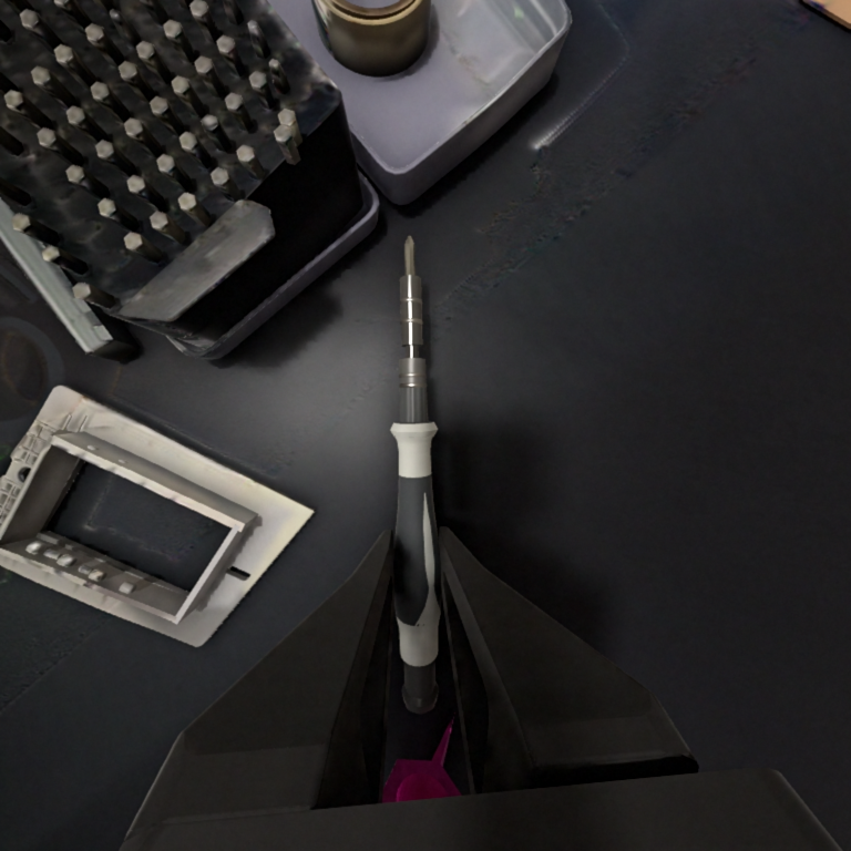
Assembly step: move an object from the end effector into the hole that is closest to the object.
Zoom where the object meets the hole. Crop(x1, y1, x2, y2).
crop(230, 451, 630, 851)
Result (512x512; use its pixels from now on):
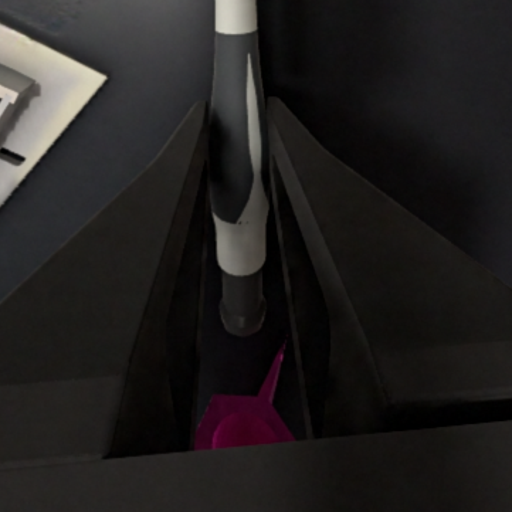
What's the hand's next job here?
Tilt the object's tail end 13 deg right and 9 deg to the far side, pivoting on its leading end. Shift the object 9.0 mm right and 20.1 mm to the near side. Then push it straight in.
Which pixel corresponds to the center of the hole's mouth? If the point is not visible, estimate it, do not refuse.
[248, 453]
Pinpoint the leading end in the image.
[243, 315]
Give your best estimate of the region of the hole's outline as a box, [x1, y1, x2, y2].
[212, 412, 283, 501]
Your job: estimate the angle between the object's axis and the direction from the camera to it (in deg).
44
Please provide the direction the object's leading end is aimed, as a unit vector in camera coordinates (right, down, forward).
[0.02, 1.00, 0.08]
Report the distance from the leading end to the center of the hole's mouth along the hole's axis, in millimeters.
12.9
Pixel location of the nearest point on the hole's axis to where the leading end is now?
[260, 398]
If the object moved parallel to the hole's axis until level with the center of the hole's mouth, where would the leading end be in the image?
[232, 359]
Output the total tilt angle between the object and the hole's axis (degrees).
16
